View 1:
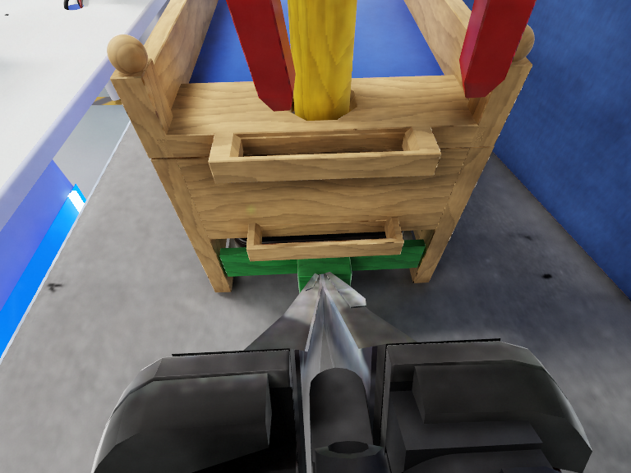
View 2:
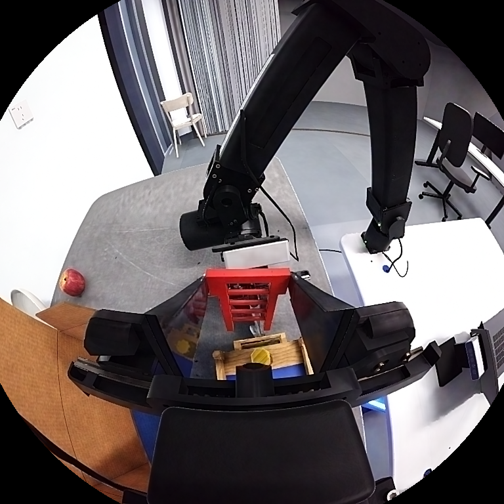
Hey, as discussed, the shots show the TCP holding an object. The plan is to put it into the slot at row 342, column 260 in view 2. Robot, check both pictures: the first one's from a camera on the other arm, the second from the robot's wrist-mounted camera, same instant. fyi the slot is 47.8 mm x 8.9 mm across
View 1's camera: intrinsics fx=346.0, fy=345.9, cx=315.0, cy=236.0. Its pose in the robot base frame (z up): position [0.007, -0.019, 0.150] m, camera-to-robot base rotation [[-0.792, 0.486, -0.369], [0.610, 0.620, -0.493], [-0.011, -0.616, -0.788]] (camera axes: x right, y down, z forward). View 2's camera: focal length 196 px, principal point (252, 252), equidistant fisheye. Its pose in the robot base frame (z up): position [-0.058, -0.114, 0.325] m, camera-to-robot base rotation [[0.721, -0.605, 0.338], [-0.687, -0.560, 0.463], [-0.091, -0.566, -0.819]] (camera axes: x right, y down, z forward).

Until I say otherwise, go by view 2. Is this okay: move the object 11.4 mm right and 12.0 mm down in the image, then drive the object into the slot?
Not yet. Tilt the object's back end 5.8° left and 10.5° down in the image, pivoting on its leading end. Roll it 6.2° counterclockwise, as seen from its back end. Then make that move, and slide it straight in.
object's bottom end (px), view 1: (374, 98)
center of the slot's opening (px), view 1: (324, 141)
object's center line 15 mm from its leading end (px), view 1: (376, 26)
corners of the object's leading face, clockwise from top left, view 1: (273, 98), (484, 82), (488, 99), (270, 114)
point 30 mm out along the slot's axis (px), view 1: (325, 21)
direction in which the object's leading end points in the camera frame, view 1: [0.13, 0.47, 0.87]
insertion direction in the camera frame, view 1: [0.01, 0.62, 0.79]
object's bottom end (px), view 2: (248, 329)
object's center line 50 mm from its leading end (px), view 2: (248, 308)
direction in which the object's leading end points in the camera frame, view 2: [-0.01, 0.71, 0.71]
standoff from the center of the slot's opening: 20.1 mm
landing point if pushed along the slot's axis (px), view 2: (250, 333)
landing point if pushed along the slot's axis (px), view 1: (364, 172)
